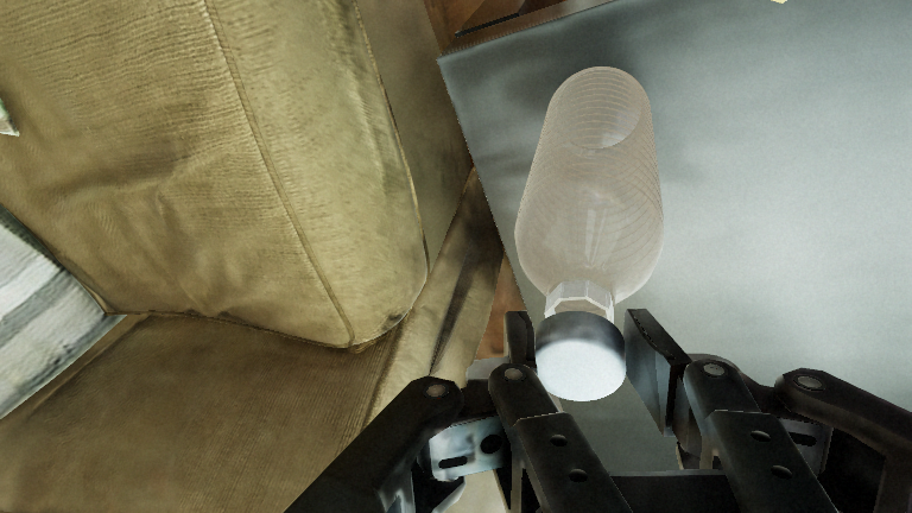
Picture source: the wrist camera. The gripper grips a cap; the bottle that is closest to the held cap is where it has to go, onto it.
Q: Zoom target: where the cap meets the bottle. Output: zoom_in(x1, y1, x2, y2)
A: zoom_in(520, 280, 670, 430)
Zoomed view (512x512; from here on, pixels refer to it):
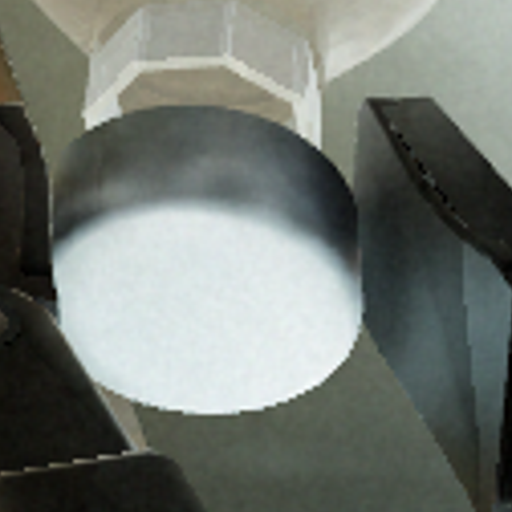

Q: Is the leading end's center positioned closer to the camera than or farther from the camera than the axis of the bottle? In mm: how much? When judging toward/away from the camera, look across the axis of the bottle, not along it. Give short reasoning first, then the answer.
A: Leading end at (196, 215), bottle at (200, 140)
Gap along the axis ≈ 13.4 mm
Pushed straight on, it lands at (203, 120)
Its miss has a component of 19.8 px closer to the camera
Scale that way ≈ 6.94 px/mm
Offset = 19.8 / 6.94 = 2.9 mm
=> Closer, 2.9 mm

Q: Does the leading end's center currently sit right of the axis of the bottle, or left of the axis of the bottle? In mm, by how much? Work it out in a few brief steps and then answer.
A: Leading end at (196, 215), bottle at (200, 140)
Gap along the axis ≈ 13.4 mm
Pushed straight on, it lands at (203, 120)
Its miss has a component of 1.3 px right
Scale that way ≈ 9.88 px/mm
Offset = 1.3 / 9.88 = 0.1 mm
=> Right, 0.1 mm
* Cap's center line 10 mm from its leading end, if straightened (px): (190, 293)
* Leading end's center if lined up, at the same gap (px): (193, 234)
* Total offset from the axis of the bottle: 2.9 mm
